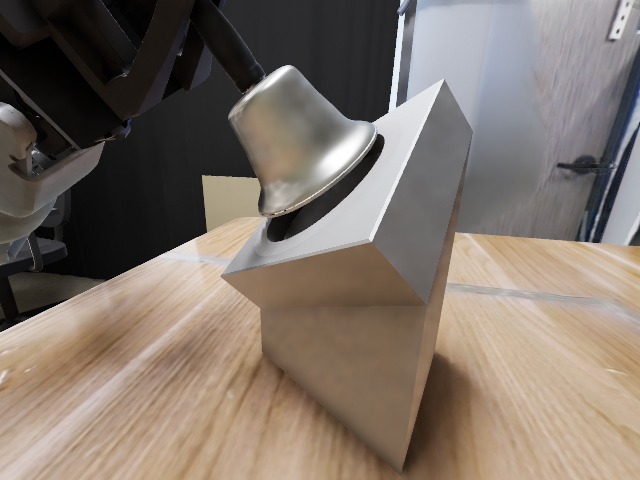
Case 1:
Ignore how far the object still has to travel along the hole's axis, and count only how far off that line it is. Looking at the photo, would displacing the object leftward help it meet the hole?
Yes
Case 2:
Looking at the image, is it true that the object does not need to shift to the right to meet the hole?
Yes
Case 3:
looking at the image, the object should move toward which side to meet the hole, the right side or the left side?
the left side
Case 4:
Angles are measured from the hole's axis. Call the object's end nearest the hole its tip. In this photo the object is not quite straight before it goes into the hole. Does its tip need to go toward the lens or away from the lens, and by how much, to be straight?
Toward the lens, 3°
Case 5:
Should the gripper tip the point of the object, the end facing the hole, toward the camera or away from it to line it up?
Toward the camera
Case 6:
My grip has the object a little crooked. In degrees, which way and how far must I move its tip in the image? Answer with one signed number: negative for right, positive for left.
-5°
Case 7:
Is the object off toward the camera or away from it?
away
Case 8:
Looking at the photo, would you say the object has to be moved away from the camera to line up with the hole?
No
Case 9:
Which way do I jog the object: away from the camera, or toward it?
toward
